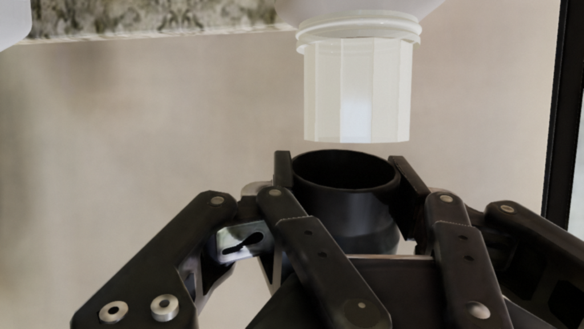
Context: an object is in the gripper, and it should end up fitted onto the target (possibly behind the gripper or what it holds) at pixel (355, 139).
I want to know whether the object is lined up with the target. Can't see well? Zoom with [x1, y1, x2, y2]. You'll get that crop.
[240, 90, 450, 300]
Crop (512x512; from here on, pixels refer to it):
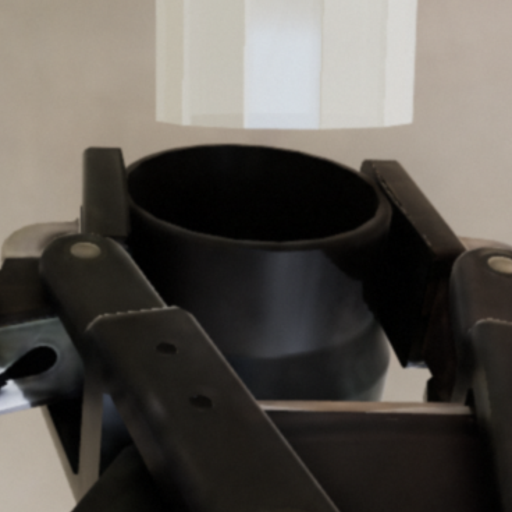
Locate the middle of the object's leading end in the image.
(250, 187)
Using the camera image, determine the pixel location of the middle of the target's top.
(281, 120)
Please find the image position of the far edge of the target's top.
(279, 113)
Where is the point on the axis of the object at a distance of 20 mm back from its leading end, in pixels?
(242, 290)
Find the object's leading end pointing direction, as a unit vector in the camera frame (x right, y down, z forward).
[0.02, -0.93, -0.37]
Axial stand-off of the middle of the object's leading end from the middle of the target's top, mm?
11.6 mm
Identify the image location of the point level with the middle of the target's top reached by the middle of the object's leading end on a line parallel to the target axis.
(252, 118)
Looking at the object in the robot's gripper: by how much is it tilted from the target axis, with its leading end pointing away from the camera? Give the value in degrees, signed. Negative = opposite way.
-14
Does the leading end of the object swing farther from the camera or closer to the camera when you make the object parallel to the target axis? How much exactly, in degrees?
14 degrees farther
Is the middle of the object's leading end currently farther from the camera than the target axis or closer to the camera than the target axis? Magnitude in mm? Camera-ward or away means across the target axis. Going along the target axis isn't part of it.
Hard to tell from this view: probably between 10.0 mm closer and 5.0 mm farther. A closer look or another angle would help.
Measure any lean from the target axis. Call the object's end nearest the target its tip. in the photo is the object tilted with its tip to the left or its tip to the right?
right
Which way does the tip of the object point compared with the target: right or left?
Right
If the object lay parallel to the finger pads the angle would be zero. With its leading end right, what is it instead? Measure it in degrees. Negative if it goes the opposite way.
-1
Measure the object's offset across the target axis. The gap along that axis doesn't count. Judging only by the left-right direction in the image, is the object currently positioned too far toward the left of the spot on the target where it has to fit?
Yes
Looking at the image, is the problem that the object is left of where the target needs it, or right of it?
It's left of it.
